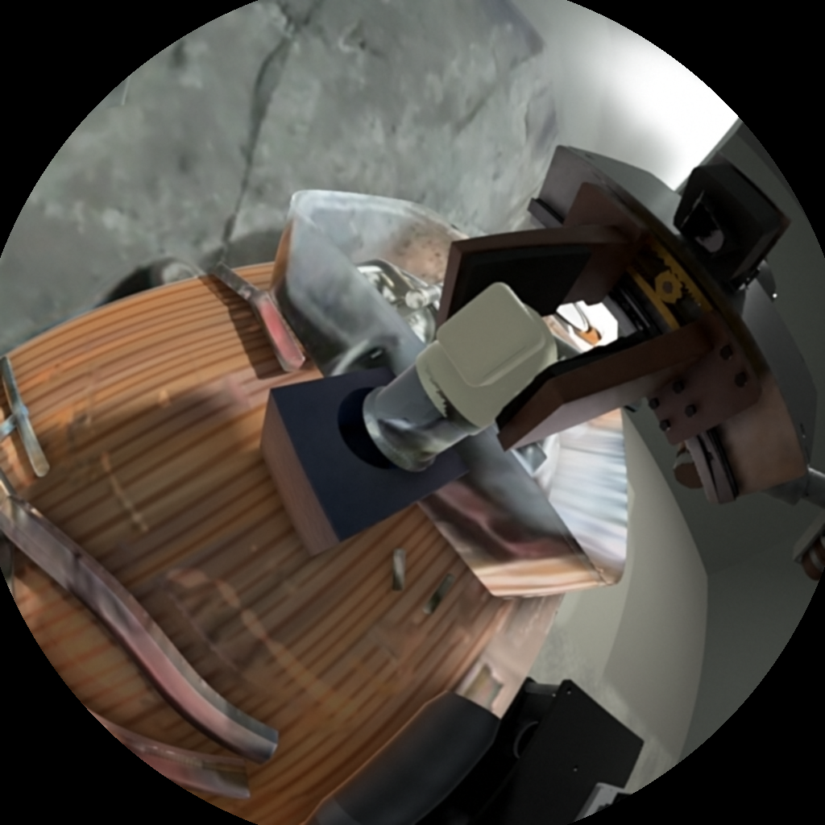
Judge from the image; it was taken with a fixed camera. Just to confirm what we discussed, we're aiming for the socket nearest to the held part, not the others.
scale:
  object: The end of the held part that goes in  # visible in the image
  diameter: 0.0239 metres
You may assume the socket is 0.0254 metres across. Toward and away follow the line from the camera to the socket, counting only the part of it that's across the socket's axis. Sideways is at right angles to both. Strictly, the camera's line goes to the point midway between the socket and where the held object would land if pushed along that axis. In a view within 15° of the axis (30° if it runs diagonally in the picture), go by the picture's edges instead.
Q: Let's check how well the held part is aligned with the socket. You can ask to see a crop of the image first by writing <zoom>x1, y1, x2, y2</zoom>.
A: <zoom>220, 230, 560, 570</zoom>
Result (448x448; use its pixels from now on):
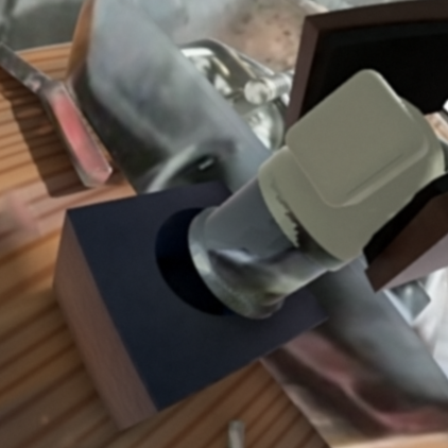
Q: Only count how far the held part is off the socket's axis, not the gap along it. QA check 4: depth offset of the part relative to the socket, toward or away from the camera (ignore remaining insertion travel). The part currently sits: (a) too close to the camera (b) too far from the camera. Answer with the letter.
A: a
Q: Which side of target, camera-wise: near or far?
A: Near.
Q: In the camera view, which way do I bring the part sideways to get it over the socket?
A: To the left
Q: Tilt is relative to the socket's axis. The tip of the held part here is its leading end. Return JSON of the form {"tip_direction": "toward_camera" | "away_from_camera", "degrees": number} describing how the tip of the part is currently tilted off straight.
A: {"tip_direction": "toward_camera", "degrees": 17}
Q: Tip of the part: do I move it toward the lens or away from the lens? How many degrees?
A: Away from the lens, 17°
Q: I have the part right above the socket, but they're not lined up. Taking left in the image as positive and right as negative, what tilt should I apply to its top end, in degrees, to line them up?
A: 9°
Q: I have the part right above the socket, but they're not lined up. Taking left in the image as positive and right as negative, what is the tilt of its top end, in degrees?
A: -9°
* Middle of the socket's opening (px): (213, 258)
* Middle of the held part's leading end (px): (236, 263)
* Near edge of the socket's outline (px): (177, 296)
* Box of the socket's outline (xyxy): [155, 207, 266, 315]
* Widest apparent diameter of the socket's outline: 122 px
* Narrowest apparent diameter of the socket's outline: 95 px
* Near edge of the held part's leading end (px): (214, 294)
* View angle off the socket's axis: 39°
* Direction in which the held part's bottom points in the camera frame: [-0.71, 0.53, 0.47]
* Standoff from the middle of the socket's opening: 5 mm
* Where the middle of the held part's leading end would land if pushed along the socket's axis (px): (225, 274)
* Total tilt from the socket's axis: 19°
